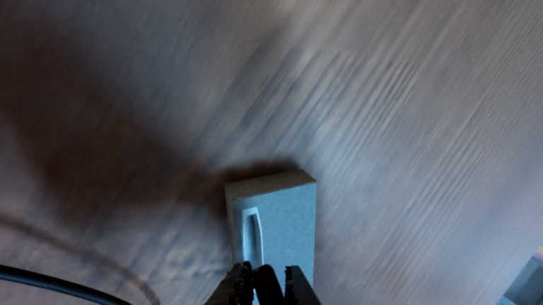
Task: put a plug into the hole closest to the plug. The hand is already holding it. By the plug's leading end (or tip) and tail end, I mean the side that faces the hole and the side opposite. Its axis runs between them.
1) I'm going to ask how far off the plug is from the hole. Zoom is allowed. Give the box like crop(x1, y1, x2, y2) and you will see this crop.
crop(180, 125, 360, 305)
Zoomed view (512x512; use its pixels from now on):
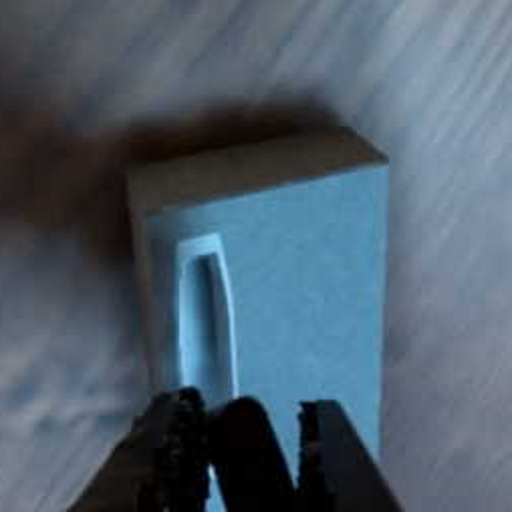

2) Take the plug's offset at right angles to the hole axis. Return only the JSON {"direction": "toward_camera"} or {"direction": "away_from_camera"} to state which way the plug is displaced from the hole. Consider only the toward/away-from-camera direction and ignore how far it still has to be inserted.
{"direction": "toward_camera"}

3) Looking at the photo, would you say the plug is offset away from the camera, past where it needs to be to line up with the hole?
No

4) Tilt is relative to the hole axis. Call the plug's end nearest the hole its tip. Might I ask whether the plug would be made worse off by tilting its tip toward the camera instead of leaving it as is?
Yes

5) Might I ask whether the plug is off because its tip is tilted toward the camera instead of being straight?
Yes

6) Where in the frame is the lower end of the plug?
[230, 423]

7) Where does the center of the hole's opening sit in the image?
[207, 367]

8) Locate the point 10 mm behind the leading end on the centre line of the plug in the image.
[257, 500]

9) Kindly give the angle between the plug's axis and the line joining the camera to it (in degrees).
71°

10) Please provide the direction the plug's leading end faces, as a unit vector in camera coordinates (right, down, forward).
[-0.37, -0.64, 0.67]

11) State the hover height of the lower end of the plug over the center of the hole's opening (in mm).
19 mm

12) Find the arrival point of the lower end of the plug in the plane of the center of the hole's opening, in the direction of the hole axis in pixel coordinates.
[193, 335]

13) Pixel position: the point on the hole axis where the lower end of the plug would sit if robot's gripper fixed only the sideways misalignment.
[245, 457]
